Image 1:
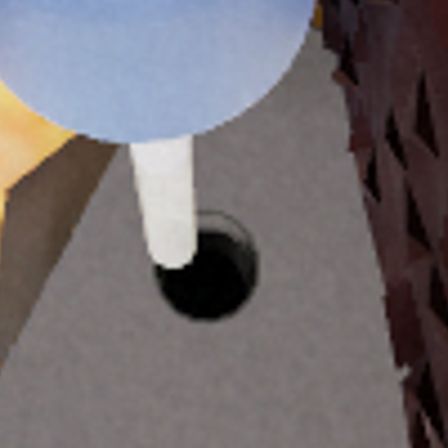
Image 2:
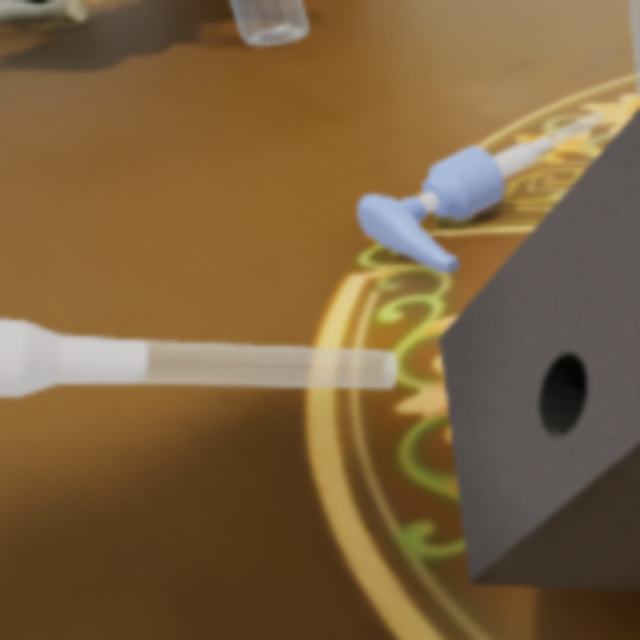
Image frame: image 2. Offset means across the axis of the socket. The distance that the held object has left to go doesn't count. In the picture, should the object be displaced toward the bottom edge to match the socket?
No
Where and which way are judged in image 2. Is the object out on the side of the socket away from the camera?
No
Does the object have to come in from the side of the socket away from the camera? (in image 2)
No
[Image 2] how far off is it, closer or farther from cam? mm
closer, 3.3 mm
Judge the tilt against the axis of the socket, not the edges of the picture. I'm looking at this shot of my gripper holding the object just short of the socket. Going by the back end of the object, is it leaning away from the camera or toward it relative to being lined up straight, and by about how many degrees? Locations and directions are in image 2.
Away from the camera, 3°
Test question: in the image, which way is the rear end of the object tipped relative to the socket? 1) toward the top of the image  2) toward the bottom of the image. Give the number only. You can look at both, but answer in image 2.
2
